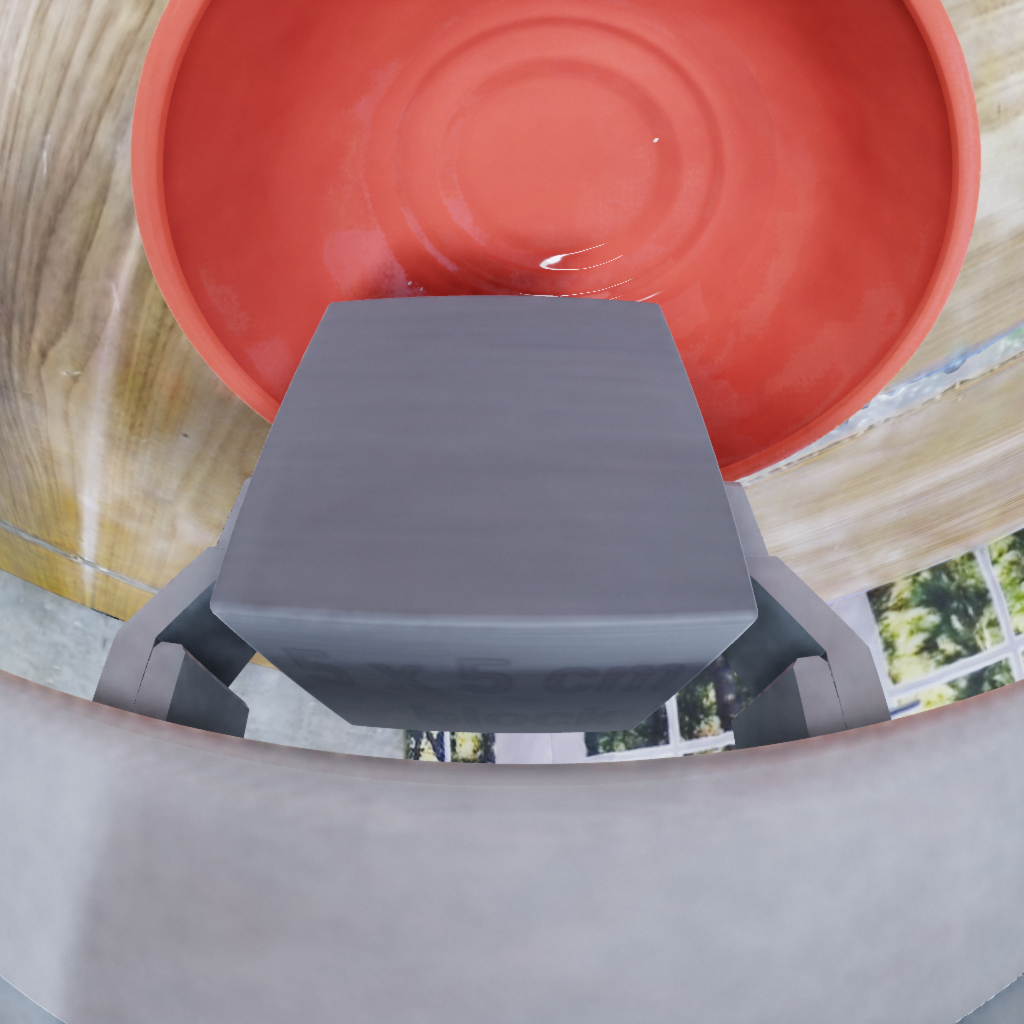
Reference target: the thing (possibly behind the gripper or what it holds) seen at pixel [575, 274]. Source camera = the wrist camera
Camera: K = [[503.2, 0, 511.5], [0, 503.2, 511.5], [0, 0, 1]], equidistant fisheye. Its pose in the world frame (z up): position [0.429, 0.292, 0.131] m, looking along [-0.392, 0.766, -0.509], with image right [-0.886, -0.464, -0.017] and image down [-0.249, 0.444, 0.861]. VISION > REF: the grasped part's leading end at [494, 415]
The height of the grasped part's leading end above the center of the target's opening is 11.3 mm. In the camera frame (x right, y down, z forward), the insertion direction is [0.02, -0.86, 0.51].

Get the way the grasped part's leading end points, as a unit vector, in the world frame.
[-0.03, 0.08, -1.00]

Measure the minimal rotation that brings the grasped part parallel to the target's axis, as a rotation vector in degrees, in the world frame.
[-4, -1, 0]

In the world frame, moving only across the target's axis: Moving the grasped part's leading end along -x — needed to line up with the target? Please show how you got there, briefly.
Move right ≈ 15.1 mm, along [-0.86, -0.50, 0.00]
Move farther from the camera ≈ -24.2 mm, along [-0.50, 0.86, 0.00]
x: 15.1 × -0.86 + -24.2 × -0.5 = -0.9 mm
=> Yes

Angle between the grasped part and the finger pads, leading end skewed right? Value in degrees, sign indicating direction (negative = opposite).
0

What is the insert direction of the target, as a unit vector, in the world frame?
[0.00, 0.00, -1.00]

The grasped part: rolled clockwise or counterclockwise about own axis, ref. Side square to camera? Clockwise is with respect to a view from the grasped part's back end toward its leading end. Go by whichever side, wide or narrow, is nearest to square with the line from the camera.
Counterclockwise

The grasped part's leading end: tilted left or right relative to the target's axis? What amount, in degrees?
1° left

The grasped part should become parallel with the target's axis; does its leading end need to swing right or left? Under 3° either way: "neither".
neither

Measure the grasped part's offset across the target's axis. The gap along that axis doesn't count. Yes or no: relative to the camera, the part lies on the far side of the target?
Yes

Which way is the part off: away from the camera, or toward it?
away

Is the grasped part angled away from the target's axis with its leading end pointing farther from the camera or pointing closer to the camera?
Farther

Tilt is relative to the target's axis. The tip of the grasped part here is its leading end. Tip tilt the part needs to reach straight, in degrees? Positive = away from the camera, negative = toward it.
-5°

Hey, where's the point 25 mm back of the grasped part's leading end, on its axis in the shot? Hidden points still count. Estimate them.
[490, 523]

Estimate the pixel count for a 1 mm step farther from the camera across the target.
4.8

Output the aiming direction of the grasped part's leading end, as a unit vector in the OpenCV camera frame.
[0.00, -0.82, 0.58]

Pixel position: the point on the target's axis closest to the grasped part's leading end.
[580, 312]

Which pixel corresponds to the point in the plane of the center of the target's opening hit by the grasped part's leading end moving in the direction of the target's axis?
[496, 374]

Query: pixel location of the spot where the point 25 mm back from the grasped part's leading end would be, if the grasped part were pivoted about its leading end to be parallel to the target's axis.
[489, 530]
